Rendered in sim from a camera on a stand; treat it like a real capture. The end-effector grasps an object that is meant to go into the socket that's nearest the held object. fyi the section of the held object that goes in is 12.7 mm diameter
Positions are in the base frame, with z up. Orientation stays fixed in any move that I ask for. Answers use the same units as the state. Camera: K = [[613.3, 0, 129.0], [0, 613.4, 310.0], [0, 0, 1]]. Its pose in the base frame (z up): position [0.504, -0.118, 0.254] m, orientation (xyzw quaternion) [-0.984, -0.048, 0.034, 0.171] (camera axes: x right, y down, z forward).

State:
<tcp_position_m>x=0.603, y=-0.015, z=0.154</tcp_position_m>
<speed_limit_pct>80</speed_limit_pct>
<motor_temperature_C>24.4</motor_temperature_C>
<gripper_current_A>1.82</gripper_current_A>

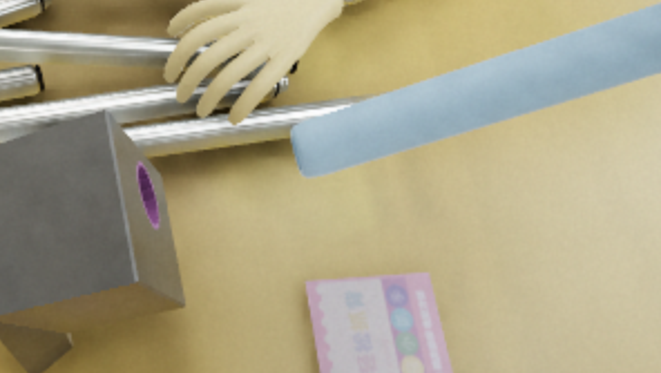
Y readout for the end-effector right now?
-0.015

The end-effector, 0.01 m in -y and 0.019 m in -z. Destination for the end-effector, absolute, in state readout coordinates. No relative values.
x=0.603, y=-0.025, z=0.135
